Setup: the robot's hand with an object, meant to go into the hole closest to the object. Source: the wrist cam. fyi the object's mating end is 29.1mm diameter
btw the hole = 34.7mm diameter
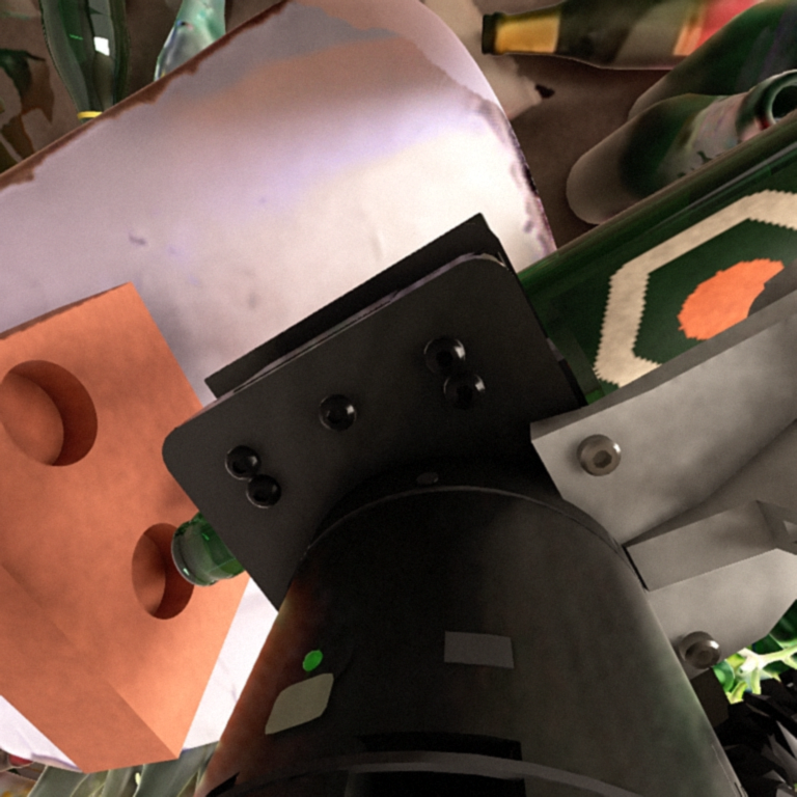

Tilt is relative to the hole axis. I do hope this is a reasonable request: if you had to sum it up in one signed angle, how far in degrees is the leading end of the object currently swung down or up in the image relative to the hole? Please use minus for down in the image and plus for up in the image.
-13°

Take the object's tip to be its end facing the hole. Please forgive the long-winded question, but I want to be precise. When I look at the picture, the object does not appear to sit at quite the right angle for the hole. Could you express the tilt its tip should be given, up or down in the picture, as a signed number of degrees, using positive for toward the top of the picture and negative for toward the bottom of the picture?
+13°

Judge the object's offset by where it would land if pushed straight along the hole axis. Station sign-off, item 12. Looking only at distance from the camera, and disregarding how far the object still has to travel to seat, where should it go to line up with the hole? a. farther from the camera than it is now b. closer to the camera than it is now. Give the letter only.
b

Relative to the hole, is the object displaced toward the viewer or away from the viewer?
Away from the viewer

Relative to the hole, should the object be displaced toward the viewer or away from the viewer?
Toward the viewer

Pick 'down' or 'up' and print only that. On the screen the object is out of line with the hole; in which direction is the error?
up

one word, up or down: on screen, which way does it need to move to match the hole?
down

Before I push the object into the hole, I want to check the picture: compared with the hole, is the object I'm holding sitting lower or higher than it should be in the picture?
higher
